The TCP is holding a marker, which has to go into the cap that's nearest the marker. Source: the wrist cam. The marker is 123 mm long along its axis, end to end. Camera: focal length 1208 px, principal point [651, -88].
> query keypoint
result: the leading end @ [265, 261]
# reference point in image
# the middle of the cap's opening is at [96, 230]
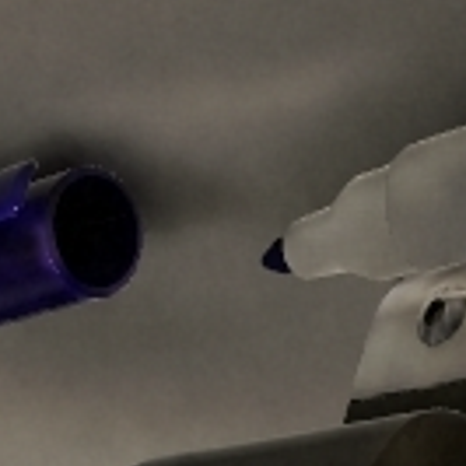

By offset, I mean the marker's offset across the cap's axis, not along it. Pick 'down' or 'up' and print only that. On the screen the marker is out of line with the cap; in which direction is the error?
down
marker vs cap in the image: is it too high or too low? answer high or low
low
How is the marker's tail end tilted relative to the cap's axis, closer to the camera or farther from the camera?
closer
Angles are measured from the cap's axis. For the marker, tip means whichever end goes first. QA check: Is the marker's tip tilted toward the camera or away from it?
The tip is tilted 14° away from the camera.
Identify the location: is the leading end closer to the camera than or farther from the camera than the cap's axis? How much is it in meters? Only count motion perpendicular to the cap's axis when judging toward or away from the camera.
0.0124 m farther
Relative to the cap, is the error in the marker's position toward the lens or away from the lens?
Away from the lens
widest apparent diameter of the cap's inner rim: 113 px
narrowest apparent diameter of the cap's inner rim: 83 px
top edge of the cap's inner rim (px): [85, 175]
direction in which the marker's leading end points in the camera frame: [-0.81, 0.35, 0.47]
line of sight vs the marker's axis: 41°
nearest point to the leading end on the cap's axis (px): [184, 204]
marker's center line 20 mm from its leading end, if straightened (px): [405, 223]
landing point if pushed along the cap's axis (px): [182, 284]
